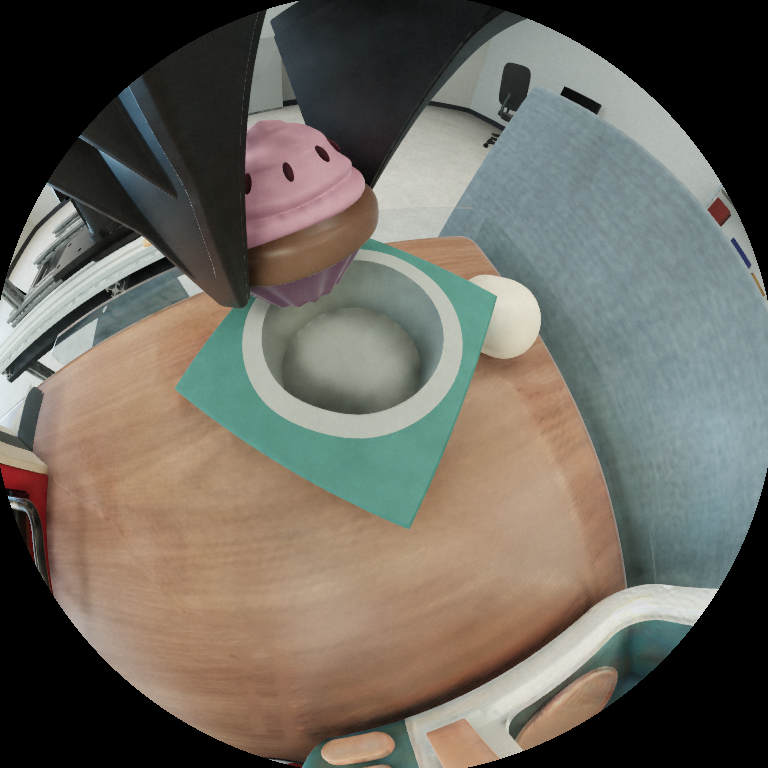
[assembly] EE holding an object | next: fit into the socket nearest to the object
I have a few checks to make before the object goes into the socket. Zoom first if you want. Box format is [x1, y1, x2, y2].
[110, 70, 550, 510]
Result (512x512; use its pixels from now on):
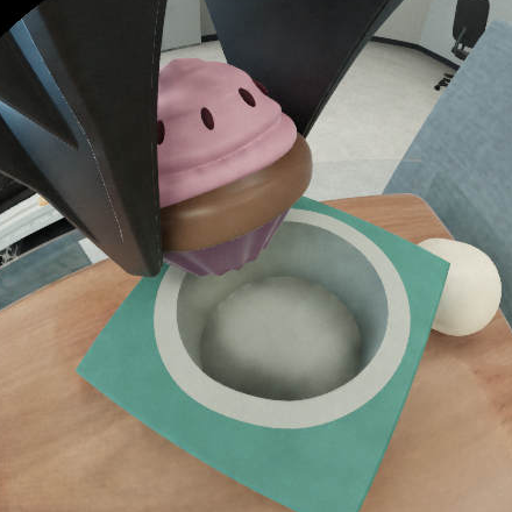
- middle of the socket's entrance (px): (282, 295)
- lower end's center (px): (223, 244)
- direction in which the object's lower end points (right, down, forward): [0.00, 0.45, 0.89]
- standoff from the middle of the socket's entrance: 2.7 mm
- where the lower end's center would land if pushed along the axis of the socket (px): (224, 250)
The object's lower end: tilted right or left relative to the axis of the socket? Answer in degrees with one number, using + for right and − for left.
6
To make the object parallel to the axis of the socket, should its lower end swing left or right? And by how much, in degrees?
6° left
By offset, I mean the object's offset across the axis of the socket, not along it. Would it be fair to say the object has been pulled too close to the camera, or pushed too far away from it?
pushed
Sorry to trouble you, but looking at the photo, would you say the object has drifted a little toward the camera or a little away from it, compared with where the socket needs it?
away
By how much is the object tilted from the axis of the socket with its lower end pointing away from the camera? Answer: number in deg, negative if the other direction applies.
-7
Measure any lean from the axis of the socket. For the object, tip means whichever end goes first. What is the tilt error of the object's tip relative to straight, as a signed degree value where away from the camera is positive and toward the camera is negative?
-7°
